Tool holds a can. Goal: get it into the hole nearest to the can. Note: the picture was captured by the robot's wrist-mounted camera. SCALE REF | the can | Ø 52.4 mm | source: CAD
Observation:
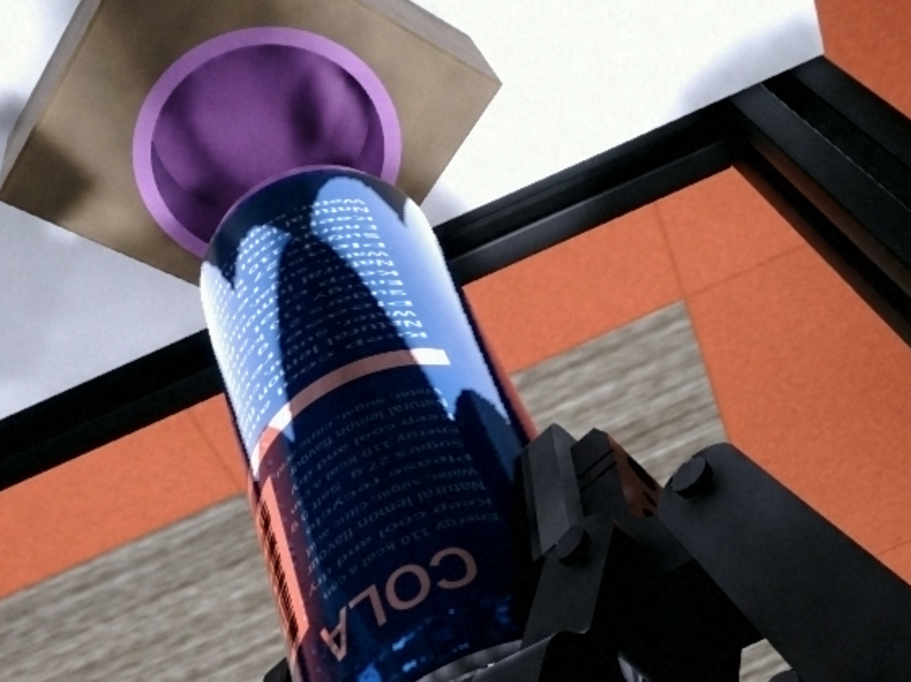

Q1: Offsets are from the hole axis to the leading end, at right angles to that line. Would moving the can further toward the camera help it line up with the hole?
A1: Yes
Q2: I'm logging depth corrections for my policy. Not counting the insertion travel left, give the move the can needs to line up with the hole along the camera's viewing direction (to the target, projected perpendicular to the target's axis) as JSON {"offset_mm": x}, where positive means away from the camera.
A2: {"offset_mm": -14}
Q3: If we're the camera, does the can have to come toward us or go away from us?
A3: toward us
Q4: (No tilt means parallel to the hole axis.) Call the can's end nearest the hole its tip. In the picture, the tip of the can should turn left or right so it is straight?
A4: right
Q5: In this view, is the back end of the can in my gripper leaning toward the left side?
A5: No
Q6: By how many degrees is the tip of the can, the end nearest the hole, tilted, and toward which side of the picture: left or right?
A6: 4° to the left
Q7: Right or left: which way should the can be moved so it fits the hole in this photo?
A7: left
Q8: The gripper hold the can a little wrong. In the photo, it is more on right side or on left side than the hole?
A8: Right side
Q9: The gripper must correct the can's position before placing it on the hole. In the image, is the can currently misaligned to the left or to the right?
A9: To the right
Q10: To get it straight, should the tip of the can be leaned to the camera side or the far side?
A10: Lean it 6° to the far side.
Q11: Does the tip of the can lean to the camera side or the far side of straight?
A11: It leans to the camera side, by 6°.
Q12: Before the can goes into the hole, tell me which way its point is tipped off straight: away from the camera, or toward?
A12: Toward
